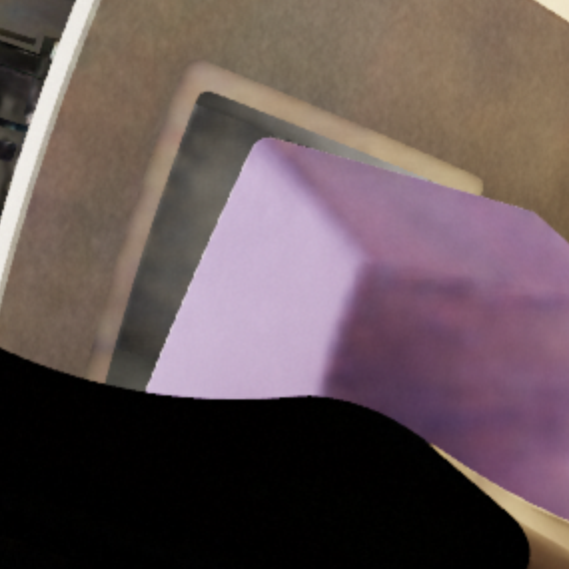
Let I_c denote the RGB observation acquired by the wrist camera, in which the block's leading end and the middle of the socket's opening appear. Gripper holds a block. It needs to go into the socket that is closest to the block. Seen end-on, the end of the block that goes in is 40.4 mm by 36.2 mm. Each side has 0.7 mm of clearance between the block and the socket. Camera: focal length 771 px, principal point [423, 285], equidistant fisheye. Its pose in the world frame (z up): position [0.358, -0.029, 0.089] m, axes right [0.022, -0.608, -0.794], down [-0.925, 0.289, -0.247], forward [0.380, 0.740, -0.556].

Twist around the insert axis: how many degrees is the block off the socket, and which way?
3.6°, counterclockwise

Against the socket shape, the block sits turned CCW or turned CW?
CCW

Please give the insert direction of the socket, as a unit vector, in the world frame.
[0.53, 0.85, 0.00]

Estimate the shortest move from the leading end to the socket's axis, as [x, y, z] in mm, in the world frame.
[-0.5, 0.3, -1.4]

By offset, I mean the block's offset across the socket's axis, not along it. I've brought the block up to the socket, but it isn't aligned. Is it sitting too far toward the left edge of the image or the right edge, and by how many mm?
The left edge, 1.1 mm

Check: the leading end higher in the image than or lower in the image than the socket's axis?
higher

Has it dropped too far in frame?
No

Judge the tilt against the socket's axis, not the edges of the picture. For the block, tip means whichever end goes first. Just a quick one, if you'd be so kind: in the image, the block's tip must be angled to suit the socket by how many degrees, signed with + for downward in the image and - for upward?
+23.3°

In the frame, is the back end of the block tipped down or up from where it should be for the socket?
down

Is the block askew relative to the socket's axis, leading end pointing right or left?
left

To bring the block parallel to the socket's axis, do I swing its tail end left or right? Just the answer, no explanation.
left

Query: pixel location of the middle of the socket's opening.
[284, 306]

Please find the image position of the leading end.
[325, 338]

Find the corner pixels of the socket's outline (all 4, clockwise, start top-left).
[200, 87], [464, 192], [358, 479], [90, 435]

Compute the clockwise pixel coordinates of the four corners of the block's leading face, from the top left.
[255, 128], [535, 207], [370, 463], [108, 474]

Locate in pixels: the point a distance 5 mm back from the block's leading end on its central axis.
[347, 370]

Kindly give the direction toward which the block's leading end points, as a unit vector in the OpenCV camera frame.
[-0.52, -0.60, 0.61]

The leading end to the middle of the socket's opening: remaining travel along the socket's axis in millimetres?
15.0 mm

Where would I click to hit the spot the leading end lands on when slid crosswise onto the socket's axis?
[335, 346]
